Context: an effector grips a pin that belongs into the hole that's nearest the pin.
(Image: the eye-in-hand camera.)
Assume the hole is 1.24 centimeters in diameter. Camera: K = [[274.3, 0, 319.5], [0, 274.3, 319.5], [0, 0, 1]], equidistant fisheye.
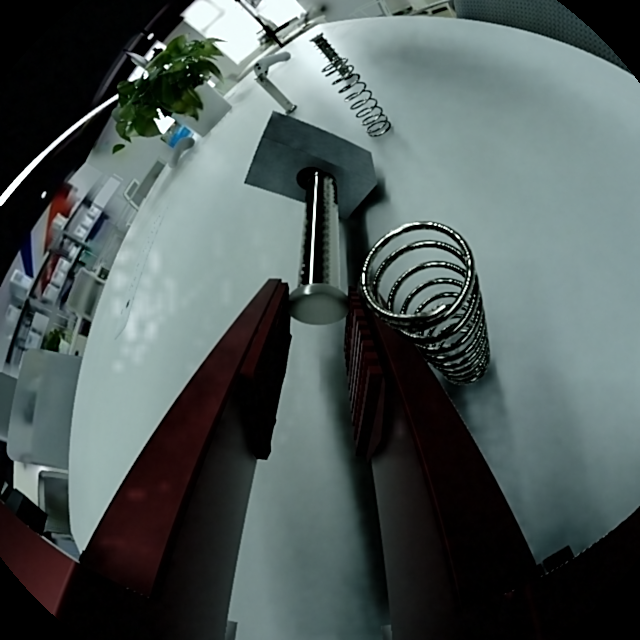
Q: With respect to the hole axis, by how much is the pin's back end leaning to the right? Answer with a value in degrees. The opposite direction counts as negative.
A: 0
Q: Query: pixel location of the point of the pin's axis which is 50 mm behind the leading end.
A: (318, 282)
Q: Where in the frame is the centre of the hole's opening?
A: (311, 179)
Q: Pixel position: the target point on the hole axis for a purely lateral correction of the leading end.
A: (311, 182)
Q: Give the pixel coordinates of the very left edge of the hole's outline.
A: (296, 178)
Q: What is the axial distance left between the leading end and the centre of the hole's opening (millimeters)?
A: 2.5 mm
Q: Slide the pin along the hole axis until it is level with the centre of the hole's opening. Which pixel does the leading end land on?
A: (322, 179)
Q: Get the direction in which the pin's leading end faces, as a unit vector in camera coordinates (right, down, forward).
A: [0.02, -0.88, 0.48]
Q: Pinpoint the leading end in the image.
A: (321, 183)
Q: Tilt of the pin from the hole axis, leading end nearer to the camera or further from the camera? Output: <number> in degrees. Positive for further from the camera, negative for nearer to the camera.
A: 5
